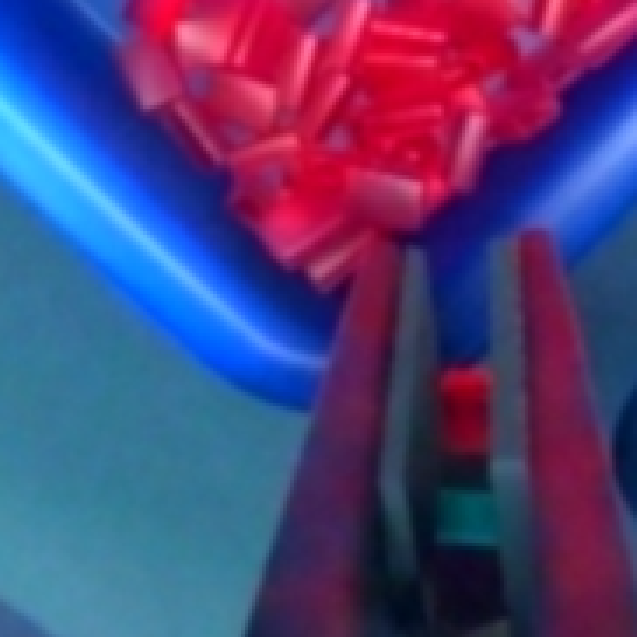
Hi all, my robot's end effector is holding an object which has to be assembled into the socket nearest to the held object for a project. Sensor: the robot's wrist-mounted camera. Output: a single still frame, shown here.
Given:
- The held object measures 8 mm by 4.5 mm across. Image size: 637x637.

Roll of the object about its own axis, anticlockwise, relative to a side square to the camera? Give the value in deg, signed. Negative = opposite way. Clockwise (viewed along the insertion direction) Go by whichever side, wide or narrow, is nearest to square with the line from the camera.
+9.0
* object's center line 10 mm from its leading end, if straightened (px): [478, 372]
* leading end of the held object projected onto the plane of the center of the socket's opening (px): [461, 489]
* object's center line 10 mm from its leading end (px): [477, 388]
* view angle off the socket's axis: 47.9°
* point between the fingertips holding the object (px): [468, 323]
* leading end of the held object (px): [468, 437]
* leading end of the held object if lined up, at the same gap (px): [474, 465]
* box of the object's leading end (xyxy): [436, 422, 501, 453]
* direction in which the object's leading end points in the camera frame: [-0.10, 0.71, 0.70]
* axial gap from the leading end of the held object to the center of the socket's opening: 8 mm
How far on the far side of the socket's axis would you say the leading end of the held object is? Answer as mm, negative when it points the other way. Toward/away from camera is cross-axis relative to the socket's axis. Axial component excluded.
+5
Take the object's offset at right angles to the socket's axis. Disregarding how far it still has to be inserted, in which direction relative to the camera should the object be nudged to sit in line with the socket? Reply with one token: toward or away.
toward
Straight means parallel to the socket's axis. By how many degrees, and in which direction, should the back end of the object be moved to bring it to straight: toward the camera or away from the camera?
16.0°, away from the camera
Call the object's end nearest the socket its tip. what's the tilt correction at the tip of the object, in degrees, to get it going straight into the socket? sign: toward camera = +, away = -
+16.0°
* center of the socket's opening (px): [466, 517]
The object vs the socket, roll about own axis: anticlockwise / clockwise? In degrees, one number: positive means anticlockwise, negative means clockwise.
+3.0
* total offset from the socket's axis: 5 mm
